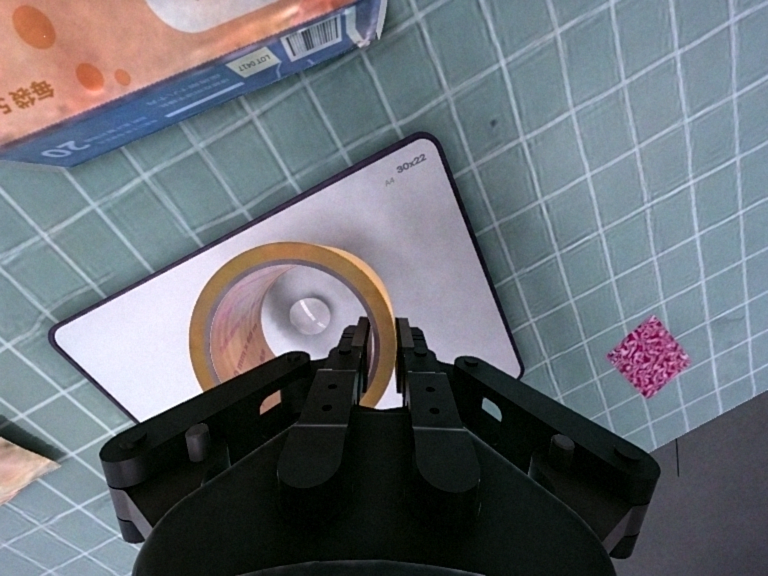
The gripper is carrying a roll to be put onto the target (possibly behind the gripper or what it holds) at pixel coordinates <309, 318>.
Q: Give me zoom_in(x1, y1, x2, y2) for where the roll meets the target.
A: zoom_in(210, 200, 430, 420)
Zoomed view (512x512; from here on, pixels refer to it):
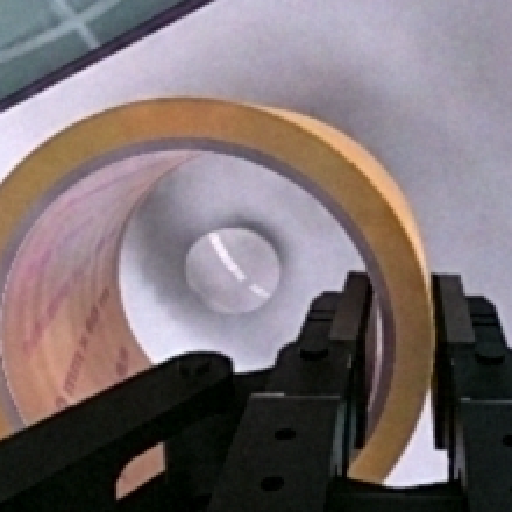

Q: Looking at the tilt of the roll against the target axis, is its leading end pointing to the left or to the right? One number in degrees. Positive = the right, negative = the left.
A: 11

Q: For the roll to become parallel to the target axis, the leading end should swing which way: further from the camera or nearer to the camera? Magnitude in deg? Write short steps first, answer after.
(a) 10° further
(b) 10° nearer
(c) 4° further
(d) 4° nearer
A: Leading end at (254, 280)
50 mm back along its center line: (200, 333)
If it were straight, that would be at (236, 382)
The difference has a component of 38.1 px nearer to the camera
At about 4.28 px/mm, that's 38.1 / 4.28 = 8.9 mm
Its rear end leans asin(8.9 / 50) = 10° that way, so its leading end points further from the camera
=> b

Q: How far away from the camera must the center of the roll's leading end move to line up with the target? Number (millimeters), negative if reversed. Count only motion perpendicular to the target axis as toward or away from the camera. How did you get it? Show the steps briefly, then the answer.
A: Leading end at (254, 280), target at (231, 275)
Gap along the axis ≈ 20.3 mm
Pushed straight on, it lands at (259, 251)
Its miss has a component of 28.4 px nearer to the camera
Scale that way ≈ 3.02 px/mm
Offset = 28.4 / 3.02 = 9.4 mm
=> 9.4

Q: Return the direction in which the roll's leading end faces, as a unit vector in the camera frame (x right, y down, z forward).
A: [0.00, -0.11, 0.99]

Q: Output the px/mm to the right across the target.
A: 3.4
